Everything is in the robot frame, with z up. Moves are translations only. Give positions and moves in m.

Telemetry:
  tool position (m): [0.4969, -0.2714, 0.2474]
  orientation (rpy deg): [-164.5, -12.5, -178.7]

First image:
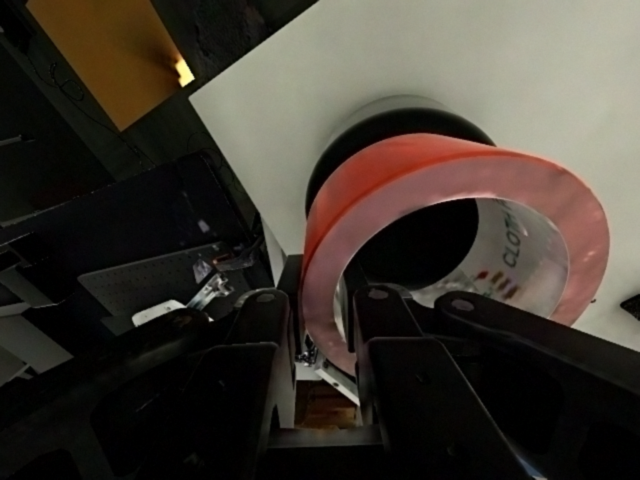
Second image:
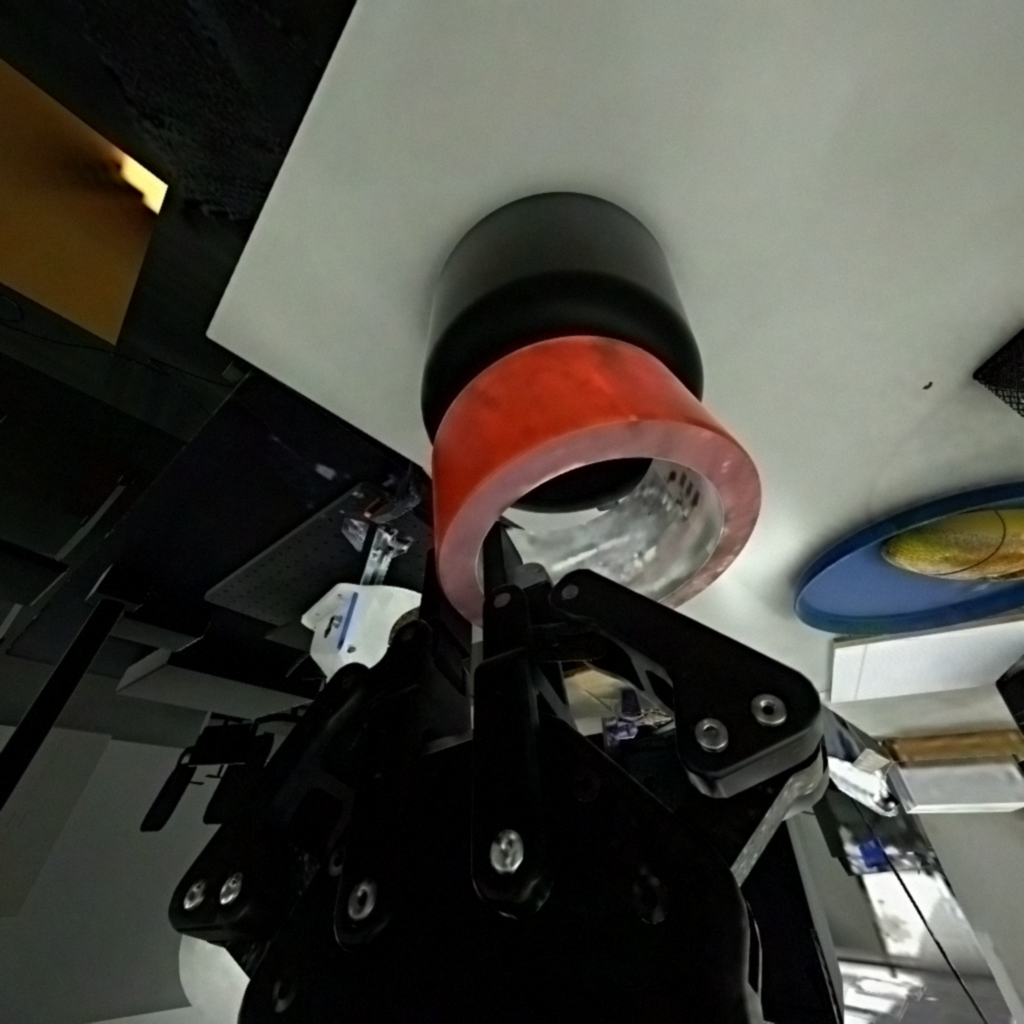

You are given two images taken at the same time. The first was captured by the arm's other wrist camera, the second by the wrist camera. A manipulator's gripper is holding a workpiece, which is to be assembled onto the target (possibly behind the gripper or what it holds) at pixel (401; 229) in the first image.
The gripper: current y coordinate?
-0.2714 m
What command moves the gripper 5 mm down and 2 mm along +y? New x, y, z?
[0.4969, -0.2694, 0.2424]
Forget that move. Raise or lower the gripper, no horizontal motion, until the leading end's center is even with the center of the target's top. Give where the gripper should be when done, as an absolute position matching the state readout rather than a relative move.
[0.4969, -0.2714, 0.2349]
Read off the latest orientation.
[-164.5, -12.5, -178.7]
